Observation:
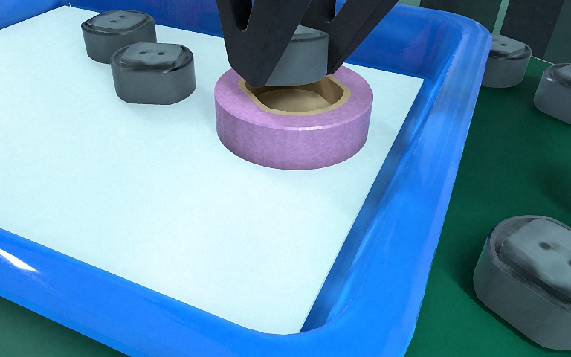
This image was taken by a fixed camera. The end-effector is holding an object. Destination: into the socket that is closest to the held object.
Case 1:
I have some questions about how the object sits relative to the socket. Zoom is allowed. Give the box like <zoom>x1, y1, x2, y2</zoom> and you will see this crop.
<zoom>160, 0, 400, 240</zoom>
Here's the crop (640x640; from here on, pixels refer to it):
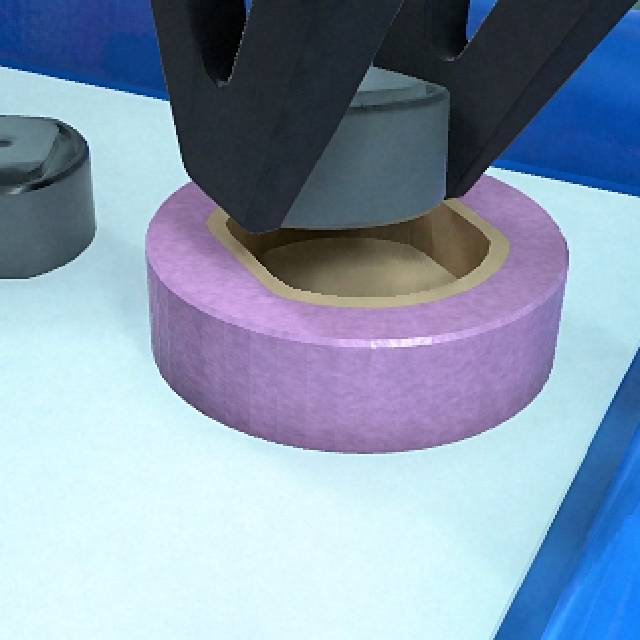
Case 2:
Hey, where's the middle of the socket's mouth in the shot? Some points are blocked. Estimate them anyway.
[357, 232]
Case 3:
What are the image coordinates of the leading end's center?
[321, 201]
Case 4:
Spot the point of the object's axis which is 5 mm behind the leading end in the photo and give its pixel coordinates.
[321, 157]
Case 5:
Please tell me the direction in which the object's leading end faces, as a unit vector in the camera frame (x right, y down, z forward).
[-0.01, 0.90, 0.43]
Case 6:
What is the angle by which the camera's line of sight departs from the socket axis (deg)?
64
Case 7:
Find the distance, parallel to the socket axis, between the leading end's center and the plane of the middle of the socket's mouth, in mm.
4 mm
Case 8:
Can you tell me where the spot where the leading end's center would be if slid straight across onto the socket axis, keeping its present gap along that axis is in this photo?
[358, 202]
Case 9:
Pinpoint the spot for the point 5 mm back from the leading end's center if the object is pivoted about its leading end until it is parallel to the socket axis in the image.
[322, 160]
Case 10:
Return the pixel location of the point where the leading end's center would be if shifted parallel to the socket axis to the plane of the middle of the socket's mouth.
[320, 232]
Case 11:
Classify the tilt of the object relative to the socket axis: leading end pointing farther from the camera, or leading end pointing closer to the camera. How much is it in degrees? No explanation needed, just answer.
11 degrees closer
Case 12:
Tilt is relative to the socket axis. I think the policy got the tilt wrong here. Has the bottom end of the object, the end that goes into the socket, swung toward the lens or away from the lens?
toward
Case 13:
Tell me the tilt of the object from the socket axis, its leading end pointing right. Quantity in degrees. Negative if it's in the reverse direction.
1
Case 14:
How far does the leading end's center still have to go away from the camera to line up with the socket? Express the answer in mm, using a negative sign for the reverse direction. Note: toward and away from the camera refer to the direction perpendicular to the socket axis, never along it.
0
